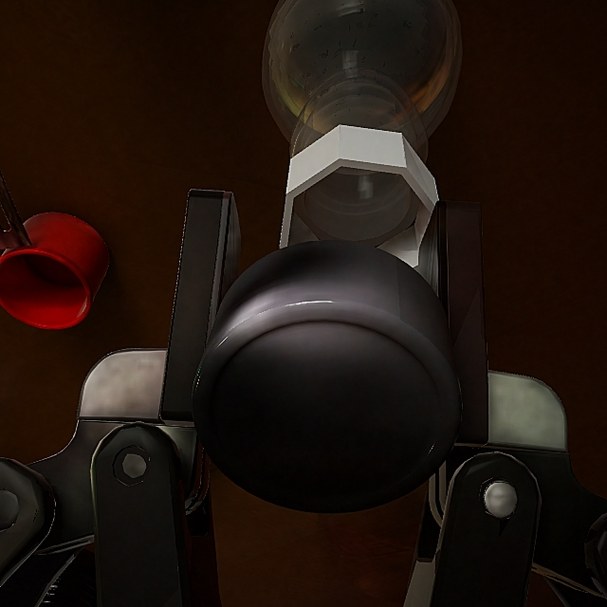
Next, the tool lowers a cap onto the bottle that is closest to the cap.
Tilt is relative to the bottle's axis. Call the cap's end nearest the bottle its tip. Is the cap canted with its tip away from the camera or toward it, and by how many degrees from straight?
Tip away from the camera, 6.1°
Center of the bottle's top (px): (358, 232)
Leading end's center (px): (329, 343)
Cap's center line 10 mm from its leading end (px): (327, 385)
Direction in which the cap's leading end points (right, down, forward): [0.07, -0.53, 0.84]
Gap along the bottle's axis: 0.031 m
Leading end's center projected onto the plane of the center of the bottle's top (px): (332, 230)
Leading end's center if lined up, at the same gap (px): (361, 344)
